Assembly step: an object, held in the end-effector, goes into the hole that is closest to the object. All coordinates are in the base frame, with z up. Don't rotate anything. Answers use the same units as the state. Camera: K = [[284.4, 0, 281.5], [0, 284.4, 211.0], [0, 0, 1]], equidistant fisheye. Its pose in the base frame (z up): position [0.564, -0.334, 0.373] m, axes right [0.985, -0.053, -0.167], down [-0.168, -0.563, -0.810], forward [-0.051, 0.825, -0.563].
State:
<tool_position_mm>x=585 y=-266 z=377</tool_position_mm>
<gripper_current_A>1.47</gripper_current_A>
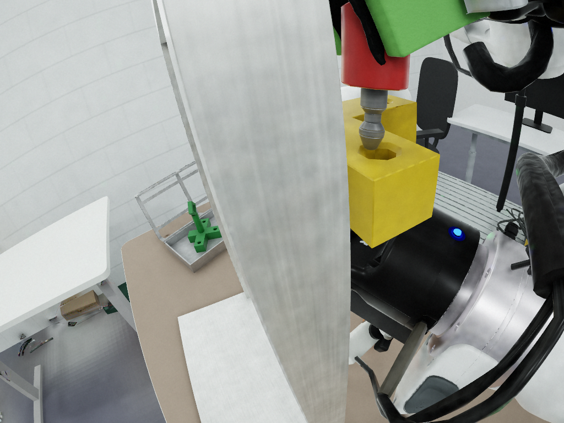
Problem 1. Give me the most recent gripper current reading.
1.47 A
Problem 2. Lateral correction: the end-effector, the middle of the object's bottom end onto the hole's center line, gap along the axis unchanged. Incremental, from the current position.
x=3 y=0 z=0
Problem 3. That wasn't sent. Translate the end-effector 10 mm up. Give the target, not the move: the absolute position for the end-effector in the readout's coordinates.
x=585 y=-266 z=387
